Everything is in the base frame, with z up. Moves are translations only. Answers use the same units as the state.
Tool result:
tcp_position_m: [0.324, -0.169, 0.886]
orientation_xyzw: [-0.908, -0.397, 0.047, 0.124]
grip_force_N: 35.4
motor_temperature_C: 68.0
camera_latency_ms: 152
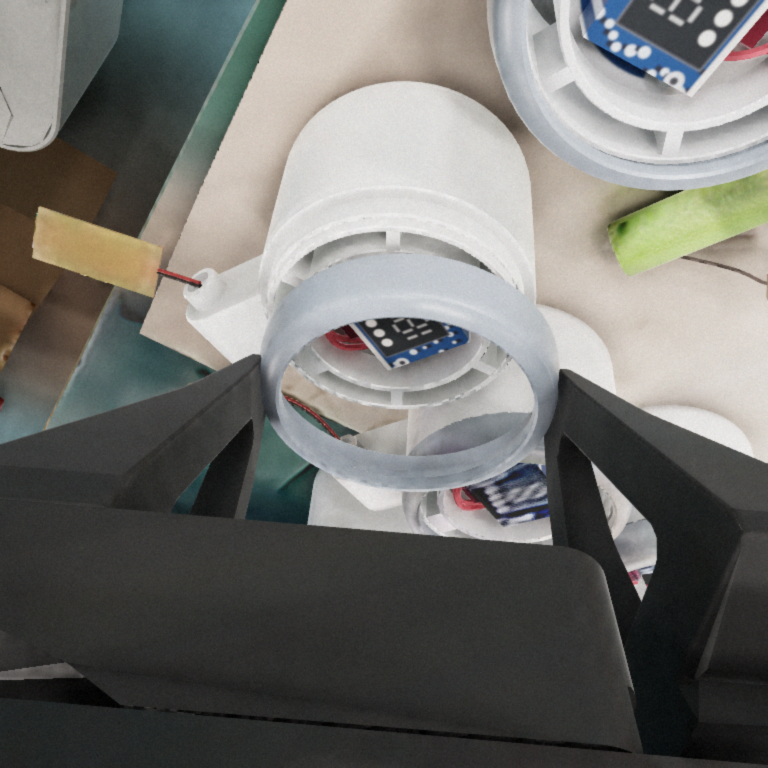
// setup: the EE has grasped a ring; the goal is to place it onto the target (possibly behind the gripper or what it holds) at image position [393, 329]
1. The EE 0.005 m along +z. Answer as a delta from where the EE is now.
[0.000, 0.000, 0.005]
